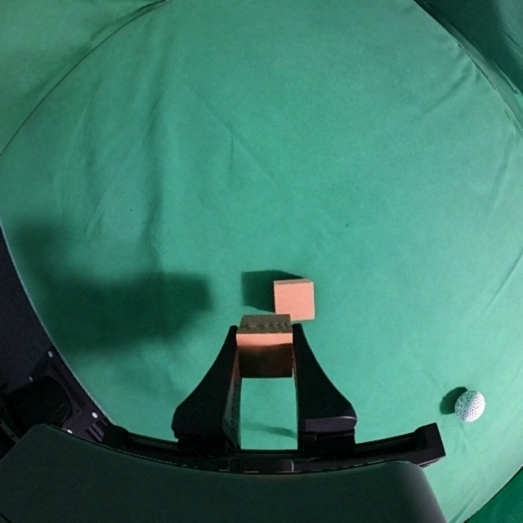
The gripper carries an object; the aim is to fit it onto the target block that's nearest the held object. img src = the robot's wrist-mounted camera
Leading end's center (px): [267, 334]
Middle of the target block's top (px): [294, 302]
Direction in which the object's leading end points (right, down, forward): [0.06, -0.16, 0.99]
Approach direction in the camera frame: [0.04, -0.03, 1.00]
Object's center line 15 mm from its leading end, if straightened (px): [266, 342]
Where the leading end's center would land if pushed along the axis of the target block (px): [267, 321]
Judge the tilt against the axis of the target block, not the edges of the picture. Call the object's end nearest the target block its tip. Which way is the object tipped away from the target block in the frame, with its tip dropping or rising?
rising
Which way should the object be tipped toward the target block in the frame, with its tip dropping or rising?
dropping
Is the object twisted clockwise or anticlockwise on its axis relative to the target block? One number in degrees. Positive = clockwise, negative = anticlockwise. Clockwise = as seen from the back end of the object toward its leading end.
2
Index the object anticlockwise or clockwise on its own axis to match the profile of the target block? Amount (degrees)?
Anticlockwise, 2 degrees
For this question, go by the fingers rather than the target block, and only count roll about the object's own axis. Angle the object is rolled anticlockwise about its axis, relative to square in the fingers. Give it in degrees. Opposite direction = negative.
-1
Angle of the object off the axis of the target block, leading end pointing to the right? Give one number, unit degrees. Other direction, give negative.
1
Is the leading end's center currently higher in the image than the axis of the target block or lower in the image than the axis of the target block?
Lower
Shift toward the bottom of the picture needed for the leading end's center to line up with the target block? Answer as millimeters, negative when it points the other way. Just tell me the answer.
-16
